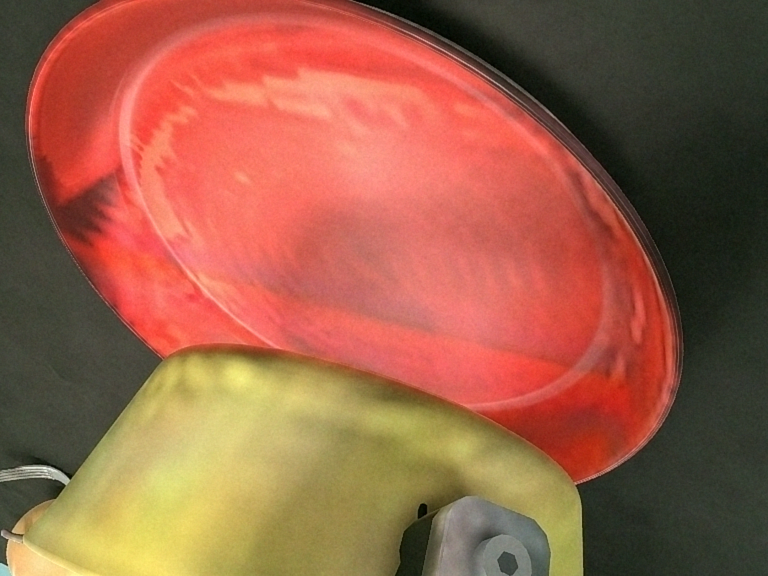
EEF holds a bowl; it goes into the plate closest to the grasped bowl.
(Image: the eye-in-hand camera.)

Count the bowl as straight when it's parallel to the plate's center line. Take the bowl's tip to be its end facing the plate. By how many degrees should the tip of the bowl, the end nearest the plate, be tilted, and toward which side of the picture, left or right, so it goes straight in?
8.1° to the right
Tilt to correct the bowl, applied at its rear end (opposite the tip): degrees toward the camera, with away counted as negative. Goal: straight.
15.5°
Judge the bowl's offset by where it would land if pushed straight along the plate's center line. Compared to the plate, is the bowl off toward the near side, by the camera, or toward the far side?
Toward the near side, 21 mm.
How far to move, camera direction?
21 mm away from the camera.
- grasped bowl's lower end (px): [374, 417]
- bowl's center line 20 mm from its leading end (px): [346, 501]
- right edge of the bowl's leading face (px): [548, 479]
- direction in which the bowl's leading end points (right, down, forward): [0.31, -0.88, 0.35]
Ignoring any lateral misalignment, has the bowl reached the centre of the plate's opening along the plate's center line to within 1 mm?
no
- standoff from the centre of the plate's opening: 35 mm
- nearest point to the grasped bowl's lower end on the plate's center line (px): [267, 405]
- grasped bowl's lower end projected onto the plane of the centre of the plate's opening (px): [425, 307]
